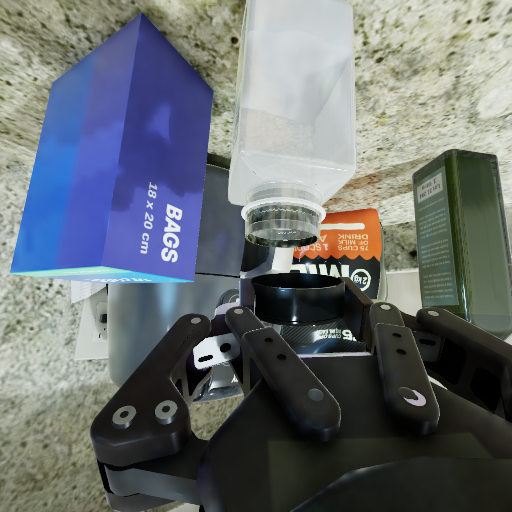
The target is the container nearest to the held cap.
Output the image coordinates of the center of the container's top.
(282,239)
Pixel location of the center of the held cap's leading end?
(296,279)
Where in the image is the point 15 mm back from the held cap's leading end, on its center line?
(296,304)
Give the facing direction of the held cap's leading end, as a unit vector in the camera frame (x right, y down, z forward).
[-0.01, -1.00, -0.09]
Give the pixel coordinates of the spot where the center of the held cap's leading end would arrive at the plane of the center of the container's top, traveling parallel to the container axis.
(297,233)
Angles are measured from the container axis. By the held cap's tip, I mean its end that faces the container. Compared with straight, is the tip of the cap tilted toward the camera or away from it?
The tip is tilted 17.4° toward the camera.
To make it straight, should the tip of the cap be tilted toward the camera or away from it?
The tip should be tilted 17.4° away from the camera.
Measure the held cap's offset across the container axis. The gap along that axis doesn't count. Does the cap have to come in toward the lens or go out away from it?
out
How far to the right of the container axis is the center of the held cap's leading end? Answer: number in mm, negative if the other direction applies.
+10
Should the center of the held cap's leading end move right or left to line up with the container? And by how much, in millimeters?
Left, 10 mm
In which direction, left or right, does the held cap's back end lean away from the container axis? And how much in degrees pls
Right, 1.5°
